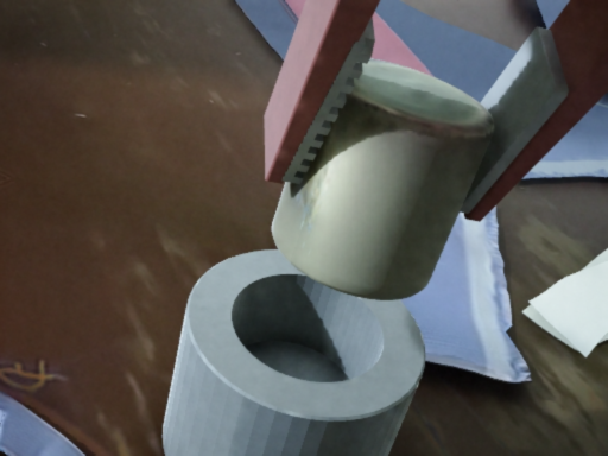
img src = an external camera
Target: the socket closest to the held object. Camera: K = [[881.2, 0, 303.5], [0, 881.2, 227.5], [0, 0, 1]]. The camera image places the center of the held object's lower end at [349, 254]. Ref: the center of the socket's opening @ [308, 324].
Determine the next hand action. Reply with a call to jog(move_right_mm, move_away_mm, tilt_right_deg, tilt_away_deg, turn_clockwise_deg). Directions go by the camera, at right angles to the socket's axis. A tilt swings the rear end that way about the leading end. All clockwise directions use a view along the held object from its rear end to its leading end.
jog(-4.3, 2.4, -3, -8, 0)
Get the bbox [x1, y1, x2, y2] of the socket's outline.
[231, 274, 383, 382]
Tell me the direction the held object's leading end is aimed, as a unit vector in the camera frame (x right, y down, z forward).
[-0.29, 0.84, 0.45]
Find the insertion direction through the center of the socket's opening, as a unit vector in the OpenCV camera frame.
[-0.22, 0.79, 0.57]
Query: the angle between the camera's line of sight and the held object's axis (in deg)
63°
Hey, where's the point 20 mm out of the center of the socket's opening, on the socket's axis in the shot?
[327, 262]
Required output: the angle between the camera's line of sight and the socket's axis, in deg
50°
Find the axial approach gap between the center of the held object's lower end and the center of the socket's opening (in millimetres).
26 mm
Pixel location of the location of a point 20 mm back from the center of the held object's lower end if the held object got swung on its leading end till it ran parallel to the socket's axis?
[372, 182]
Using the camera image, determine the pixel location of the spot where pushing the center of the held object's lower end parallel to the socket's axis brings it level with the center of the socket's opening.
[323, 336]
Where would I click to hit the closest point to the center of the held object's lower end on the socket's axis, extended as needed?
[333, 242]
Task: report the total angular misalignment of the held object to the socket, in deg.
8°
